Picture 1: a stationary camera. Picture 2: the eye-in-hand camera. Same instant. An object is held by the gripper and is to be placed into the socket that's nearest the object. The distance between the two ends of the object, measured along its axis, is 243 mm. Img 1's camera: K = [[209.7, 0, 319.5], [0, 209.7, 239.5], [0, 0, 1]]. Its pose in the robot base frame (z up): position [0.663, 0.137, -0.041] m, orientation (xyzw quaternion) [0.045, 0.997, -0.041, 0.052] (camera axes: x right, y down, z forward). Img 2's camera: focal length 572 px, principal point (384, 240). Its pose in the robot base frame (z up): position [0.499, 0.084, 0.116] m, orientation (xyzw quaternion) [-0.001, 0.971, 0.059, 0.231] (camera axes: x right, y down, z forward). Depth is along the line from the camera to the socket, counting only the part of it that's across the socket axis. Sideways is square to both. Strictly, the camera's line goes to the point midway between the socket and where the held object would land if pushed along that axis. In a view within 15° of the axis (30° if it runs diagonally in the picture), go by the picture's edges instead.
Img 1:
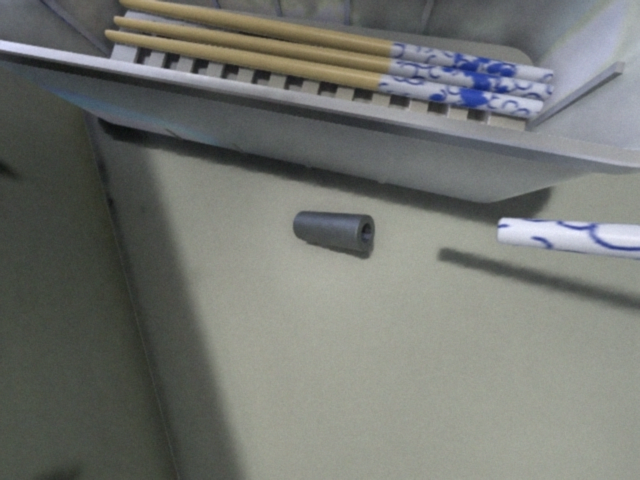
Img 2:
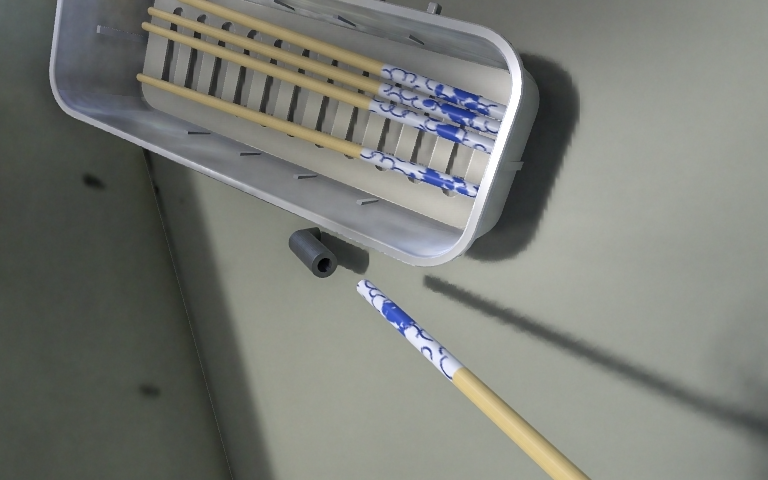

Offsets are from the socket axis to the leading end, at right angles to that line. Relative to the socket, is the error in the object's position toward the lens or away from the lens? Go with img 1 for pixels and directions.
Away from the lens
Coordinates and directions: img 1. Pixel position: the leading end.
(496, 230)
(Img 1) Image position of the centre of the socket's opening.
(366, 233)
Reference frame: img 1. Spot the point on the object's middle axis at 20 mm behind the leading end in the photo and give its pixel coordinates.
(619, 240)
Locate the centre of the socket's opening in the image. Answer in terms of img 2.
(324, 265)
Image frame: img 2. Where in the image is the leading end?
(363, 285)
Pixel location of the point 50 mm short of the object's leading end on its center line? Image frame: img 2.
(422, 340)
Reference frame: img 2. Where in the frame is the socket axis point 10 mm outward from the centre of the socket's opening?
(332, 272)
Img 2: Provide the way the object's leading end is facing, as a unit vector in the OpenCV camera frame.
[-0.47, -0.34, 0.81]
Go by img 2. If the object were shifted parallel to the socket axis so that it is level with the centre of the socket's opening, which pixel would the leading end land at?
(330, 255)
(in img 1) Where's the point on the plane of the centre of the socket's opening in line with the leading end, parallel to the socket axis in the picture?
(371, 220)
